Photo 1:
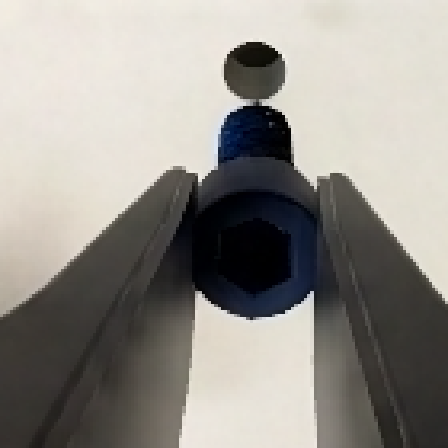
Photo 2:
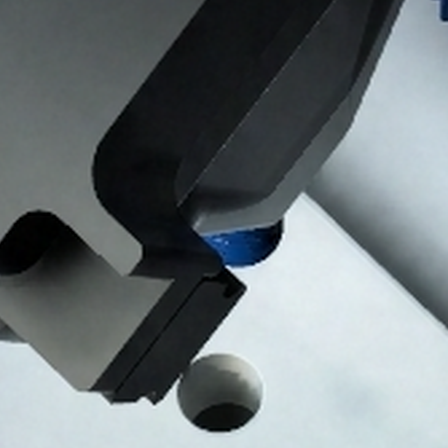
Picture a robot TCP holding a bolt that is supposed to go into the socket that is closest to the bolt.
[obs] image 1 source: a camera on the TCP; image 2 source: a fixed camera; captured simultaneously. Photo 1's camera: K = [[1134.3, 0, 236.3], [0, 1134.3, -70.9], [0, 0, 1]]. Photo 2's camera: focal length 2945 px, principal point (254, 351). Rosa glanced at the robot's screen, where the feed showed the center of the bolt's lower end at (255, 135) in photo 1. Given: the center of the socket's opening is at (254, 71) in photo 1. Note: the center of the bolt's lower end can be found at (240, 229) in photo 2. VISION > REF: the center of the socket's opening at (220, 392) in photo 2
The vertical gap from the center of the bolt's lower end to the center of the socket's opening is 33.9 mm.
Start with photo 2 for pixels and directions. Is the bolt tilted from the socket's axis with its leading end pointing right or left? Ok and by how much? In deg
Left, 1°

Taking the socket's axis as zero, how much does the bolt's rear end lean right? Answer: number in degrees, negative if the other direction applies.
1

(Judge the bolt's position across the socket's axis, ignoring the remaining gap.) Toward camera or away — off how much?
2 mm away from the camera.

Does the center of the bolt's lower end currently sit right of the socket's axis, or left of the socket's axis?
Right

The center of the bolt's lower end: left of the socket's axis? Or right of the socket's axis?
Right
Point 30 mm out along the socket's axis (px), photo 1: (251, 157)
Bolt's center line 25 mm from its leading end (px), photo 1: (255, 239)
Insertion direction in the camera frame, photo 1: [0.03, -0.22, 0.98]
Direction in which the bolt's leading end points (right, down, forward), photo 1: [0.02, -0.21, 0.98]
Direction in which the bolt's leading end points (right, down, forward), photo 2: [0.02, 0.40, 0.92]
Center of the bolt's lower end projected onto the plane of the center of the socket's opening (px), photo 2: (253, 367)
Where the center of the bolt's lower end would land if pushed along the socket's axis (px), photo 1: (258, 42)

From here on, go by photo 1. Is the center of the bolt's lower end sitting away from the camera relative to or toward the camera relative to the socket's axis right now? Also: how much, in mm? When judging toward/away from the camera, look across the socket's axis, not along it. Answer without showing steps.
Toward, 4 mm

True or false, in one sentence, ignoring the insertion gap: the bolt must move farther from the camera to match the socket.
True, it must move farther from the camera.

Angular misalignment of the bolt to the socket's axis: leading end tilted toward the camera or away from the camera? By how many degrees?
Away, 1°
